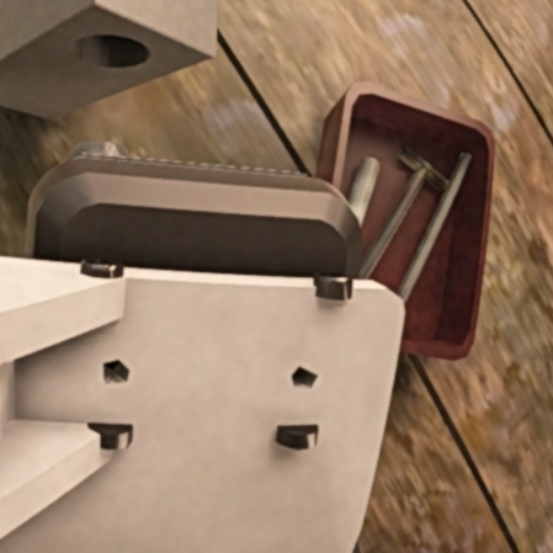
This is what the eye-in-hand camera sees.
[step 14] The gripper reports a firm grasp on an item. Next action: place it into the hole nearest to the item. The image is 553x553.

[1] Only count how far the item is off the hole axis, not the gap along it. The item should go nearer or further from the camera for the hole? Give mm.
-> Nearer, 6.4 mm.
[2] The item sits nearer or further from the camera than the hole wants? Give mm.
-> Further, 6.4 mm.
